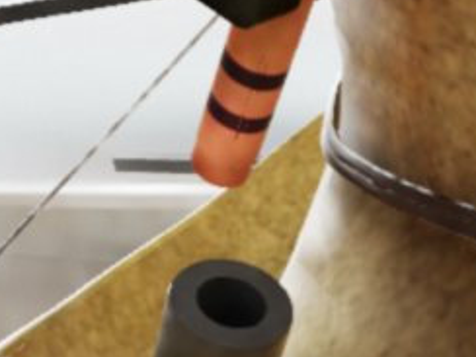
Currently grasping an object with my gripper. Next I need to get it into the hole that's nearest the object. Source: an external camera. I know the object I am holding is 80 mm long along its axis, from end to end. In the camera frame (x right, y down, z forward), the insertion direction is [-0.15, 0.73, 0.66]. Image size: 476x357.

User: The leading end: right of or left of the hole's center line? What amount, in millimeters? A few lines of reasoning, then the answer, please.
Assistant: Leading end at [219, 168], hole at [231, 302]
Gap along the axis ≈ 17.8 mm
Pushed straight in, it lands at [193, 273]
Its miss has a component of 43.6 px left
Scale that way ≈ 7.83 px/mm
Offset = 43.6 / 7.83 = 5.6 mm
So: Left, 5.6 mm
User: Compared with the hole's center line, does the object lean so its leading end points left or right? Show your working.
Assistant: Leading end at [219, 168]
10 mm back along its center line: [240, 106]
If it were straight, that would be at [235, 102]
The difference has a component of 6.0 px right
At about 8.6 px/mm, that's 6.0 / 8.6 = 0.7 mm
Its rear end leans asin(0.7 / 10) = 4° that way, so its leading end points left
So: Left
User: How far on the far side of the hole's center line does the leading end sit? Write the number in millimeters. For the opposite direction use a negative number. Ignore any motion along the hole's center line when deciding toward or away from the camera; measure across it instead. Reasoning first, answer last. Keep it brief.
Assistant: Leading end at [219, 168], hole at [231, 302]
Gap along the axis ≈ 17.8 mm
Pushed straight in, it lands at [193, 273]
Its miss has a component of 18.2 px away from the camera
Scale that way ≈ 5.31 px/mm
Offset = 18.2 / 5.31 = 3.4 mm
So: +3.4
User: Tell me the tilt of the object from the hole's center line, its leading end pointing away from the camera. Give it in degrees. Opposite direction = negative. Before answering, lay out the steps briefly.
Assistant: If it were straight, the object would be seen about 52° from end-on
It's seen about 49° from end-on
Its rear end leans 52 - 49 = 3° toward the camera, so its leading end points away from the camera
So: +3
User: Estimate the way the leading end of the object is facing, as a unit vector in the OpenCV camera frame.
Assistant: [-0.20, 0.69, 0.70]
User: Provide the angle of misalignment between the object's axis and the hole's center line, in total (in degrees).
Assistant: 5 degrees
